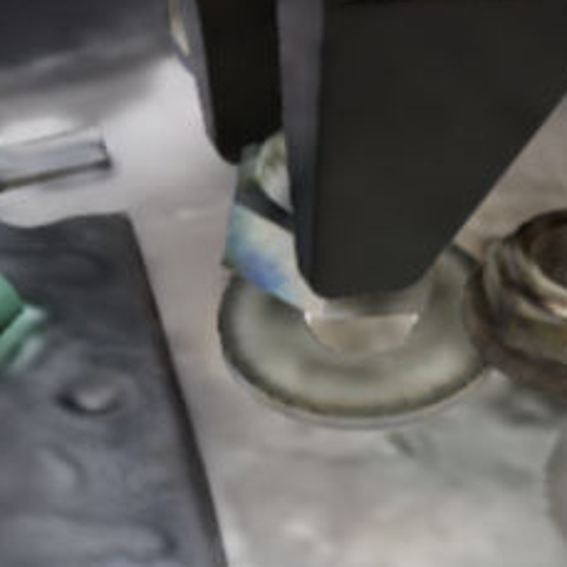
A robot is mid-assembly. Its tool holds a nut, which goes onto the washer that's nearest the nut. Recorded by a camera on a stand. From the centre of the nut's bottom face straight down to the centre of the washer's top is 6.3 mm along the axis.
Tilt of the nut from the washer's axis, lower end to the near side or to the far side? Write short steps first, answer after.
If it were straight, the nut would be seen about 50° from end-on
It's seen about 62° from end-on
Its upper end leans 62 - 50 = 12° to the far side, so its lower end points to the near side
Final answer: Near side

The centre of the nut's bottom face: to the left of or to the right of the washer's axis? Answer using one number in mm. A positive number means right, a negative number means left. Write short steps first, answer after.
Lower end at x=325, y=260, washer at x=361, y=312
Gap along the axis ≈ 6.3 mm
Pushed straight on, it lands at x=327, y=309
Its miss has a component of 33.7 px left
Scale that way ≈ 9.87 px/mm
Offset = 33.7 / 9.87 = 3.4 mm
Final answer: -3.4
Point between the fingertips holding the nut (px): x=325, y=227
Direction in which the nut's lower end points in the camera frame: [-0.25, 0.72, 0.65]
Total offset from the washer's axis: 3.5 mm
